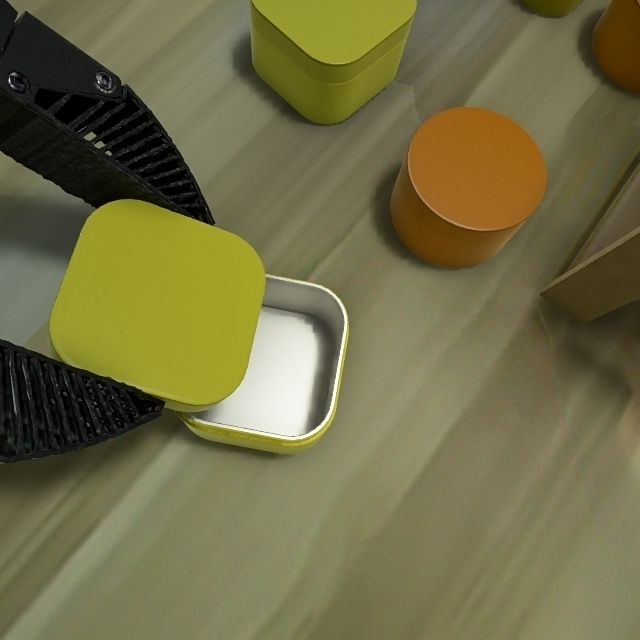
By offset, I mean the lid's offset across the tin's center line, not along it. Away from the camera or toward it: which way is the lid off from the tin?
away
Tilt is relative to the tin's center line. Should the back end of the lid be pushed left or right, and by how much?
Left, 19°
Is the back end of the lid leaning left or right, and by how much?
Right, 19°
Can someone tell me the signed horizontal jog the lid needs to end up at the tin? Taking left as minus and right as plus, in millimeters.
+26.8 mm
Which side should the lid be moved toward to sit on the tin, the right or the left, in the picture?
right
